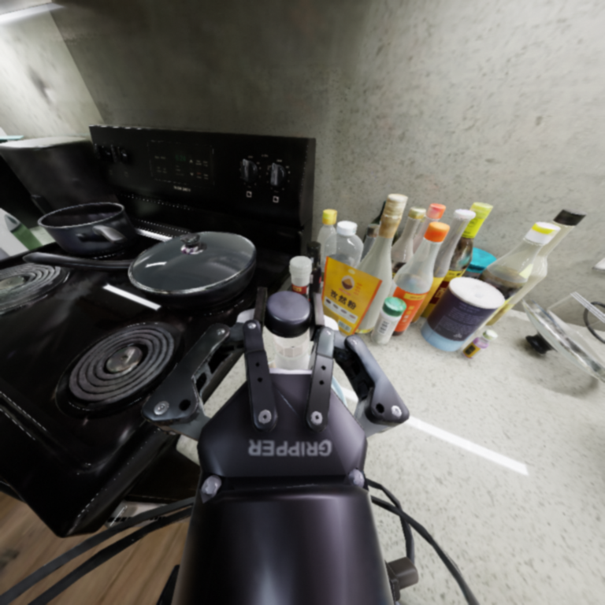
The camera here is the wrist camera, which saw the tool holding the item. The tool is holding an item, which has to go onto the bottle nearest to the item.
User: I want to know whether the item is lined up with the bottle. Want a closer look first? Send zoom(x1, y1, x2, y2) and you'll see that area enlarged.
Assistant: zoom(230, 270, 330, 370)
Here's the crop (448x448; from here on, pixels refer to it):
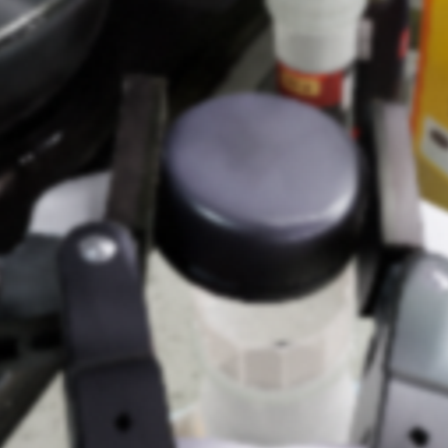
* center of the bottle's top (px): (274, 282)
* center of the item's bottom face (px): (254, 221)
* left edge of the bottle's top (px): (191, 286)
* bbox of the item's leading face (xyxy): [148, 150, 357, 305]
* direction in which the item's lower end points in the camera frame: [-0.18, 0.73, 0.65]
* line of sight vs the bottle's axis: 38 deg
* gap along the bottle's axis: 23.9 mm
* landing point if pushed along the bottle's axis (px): (258, 295)
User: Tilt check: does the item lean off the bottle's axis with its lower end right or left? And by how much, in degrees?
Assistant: left, 9 deg
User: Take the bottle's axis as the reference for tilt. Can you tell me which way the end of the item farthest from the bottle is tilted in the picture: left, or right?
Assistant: Right
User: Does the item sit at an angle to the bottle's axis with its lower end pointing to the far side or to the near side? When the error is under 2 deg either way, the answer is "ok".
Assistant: ok
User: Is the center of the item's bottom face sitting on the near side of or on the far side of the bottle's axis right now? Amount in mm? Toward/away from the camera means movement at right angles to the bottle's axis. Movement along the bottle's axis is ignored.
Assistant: near side, 3.5 mm
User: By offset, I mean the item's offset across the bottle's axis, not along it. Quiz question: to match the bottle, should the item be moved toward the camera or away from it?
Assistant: Away from it
